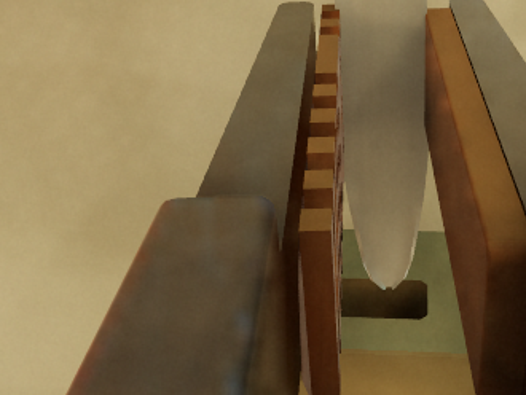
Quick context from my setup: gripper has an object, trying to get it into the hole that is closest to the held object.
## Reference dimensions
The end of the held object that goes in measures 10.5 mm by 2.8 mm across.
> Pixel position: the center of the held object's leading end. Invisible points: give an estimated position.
(387, 282)

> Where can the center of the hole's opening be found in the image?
(376, 297)

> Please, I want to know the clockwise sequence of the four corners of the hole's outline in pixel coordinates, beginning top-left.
(328, 277), (427, 280), (427, 319), (321, 316)

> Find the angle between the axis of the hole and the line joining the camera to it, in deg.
43°

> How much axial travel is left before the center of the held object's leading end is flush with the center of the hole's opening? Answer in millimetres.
7 mm

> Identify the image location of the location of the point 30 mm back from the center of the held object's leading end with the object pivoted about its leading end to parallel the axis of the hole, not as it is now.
(382, 81)

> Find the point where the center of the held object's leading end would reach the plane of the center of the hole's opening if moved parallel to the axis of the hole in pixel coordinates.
(389, 323)

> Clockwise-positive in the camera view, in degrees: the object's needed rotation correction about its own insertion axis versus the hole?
8°

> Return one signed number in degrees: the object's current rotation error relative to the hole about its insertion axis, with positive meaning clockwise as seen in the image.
-8

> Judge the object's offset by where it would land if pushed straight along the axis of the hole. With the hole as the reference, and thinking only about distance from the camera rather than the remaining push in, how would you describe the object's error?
Closer to the camera than the target

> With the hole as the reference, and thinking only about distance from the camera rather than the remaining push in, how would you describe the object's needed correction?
Further from the camera

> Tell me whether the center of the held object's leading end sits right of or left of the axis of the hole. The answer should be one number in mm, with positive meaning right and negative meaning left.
2

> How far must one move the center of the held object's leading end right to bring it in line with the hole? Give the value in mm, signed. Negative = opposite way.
-2

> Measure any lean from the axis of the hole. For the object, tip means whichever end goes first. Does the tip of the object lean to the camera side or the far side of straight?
It leans to the camera side, by 5°.
